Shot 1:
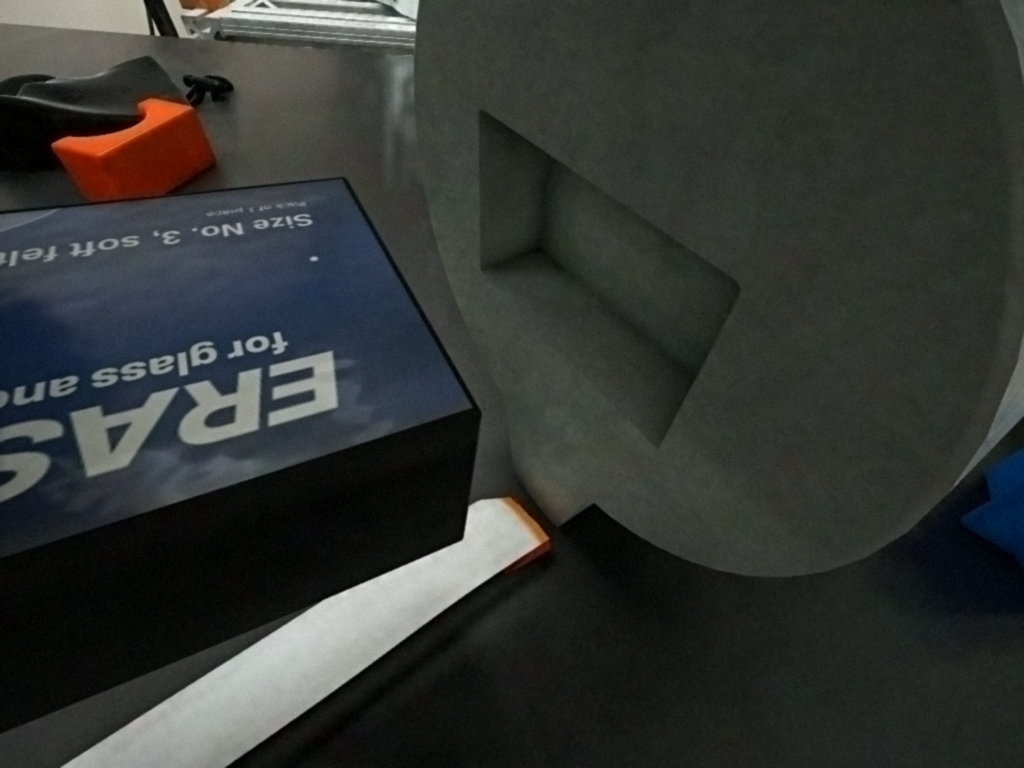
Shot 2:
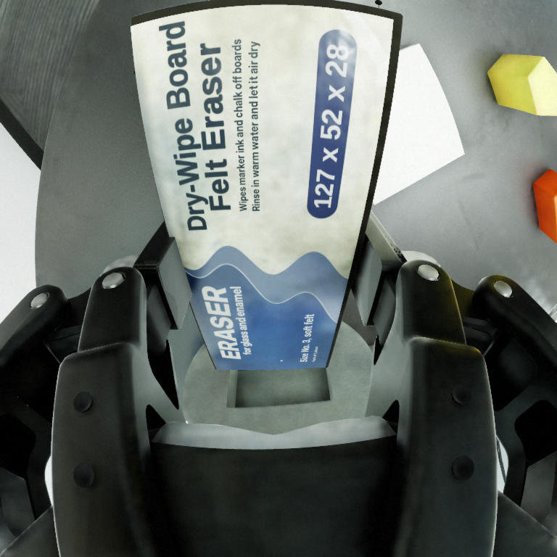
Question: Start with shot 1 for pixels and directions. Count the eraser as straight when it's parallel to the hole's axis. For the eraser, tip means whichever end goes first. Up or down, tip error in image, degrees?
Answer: Down 10°
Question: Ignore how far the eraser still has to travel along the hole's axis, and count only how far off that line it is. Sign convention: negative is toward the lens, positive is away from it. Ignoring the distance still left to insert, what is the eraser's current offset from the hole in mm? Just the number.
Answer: 1.0
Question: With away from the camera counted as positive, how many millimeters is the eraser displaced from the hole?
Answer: 1.0 mm
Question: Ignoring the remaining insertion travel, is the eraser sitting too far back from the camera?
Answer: Yes.
